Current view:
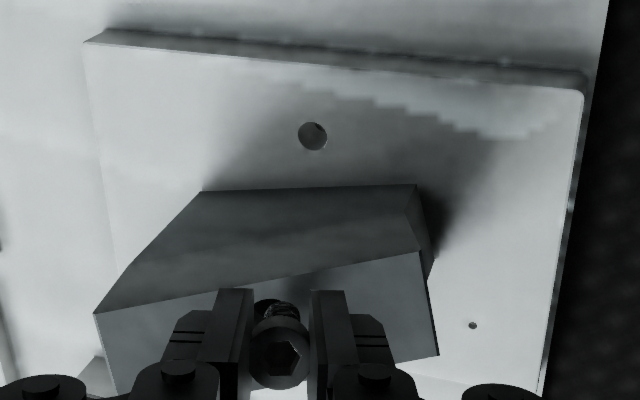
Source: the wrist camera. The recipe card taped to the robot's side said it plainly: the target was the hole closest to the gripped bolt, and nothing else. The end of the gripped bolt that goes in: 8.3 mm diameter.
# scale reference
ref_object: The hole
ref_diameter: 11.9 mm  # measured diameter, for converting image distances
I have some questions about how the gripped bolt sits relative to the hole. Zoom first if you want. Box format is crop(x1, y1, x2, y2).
crop(200, 240, 360, 400)
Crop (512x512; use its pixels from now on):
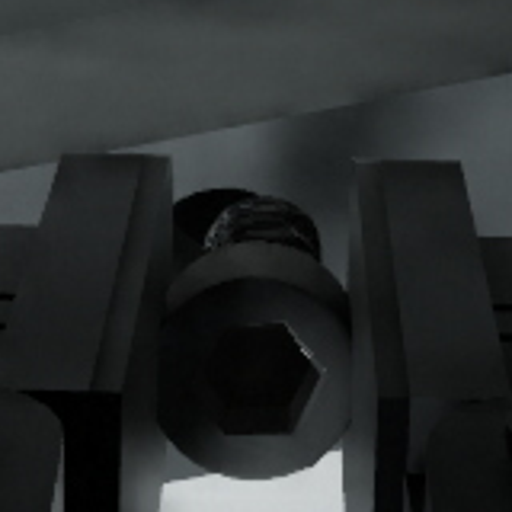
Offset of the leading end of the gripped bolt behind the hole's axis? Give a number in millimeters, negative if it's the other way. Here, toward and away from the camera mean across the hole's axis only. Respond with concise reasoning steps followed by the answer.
Leading end at (263, 251), hole at (225, 265)
Gap along the axis ≈ 3.4 mm
Pushed straight in, it lands at (265, 233)
Its miss has a component of 36.0 px toward the viewer
Scale that way ≈ 12.92 px/mm
Offset = 36.0 / 12.92 = 2.8 mm
Answer: -2.8
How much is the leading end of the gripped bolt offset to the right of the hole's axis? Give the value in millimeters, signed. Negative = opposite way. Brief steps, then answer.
Leading end at (263, 251), hole at (225, 265)
Gap along the axis ≈ 3.4 mm
Pushed straight in, it lands at (265, 233)
Its miss has a component of 35.1 px to the right
Scale that way ≈ 13.77 px/mm
Offset = 35.1 / 13.77 = 2.5 mm
Answer: 2.5
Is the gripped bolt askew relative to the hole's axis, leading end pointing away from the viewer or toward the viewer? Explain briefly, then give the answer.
If it were straight, the gripped bolt would be seen about 22° from end-on
It's seen about 16° from end-on
Its back end leans 22 - 16 = 6° toward the viewer, so its leading end points away from the viewer
Answer: Away
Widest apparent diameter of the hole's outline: 165 px
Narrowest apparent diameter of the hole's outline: 152 px
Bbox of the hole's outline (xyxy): [144, 188, 306, 340]
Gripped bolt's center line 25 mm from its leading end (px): (254, 362)
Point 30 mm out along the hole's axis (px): (198, 453)
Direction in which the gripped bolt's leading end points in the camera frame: [-0.03, -0.12, 0.99]
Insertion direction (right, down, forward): [-0.01, -0.23, 0.97]
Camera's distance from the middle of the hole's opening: 18.2 cm
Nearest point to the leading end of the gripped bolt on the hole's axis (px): (223, 283)
